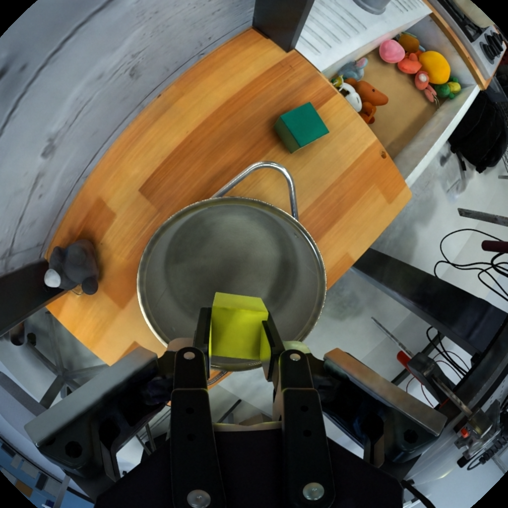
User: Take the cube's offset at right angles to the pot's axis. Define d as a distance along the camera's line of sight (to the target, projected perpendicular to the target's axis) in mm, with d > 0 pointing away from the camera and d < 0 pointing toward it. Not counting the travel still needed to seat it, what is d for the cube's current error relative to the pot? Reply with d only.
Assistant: 9.8
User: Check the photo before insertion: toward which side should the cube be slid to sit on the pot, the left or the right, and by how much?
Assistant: The left, 1.6 mm
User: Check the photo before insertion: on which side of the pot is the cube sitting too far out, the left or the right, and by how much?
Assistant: The right, 1.6 mm
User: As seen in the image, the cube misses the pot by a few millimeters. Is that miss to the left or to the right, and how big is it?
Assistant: To the right, 1.6 mm
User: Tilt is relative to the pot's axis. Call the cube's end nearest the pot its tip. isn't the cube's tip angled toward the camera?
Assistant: no
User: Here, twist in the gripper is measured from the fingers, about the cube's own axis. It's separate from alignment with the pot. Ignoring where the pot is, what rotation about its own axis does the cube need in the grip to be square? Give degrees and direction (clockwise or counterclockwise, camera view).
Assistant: 6° counterclockwise
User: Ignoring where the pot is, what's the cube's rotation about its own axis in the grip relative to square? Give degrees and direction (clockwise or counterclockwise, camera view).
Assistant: 6° clockwise
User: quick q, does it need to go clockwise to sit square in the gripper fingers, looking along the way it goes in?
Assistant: no
